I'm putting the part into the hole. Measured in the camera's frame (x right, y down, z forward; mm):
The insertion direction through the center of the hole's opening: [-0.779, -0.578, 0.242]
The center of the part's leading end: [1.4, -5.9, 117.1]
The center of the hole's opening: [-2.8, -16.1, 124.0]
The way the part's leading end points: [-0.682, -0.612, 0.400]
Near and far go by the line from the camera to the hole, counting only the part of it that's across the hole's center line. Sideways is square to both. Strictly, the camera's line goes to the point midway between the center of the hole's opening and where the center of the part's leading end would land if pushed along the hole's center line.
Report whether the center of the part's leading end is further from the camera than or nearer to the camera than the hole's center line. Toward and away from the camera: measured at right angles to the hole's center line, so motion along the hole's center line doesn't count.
Nearer

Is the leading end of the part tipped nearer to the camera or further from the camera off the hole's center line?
Further

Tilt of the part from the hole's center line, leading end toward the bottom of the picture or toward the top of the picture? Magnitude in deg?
4° up

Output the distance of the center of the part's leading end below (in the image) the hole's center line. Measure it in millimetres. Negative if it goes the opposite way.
+5.4
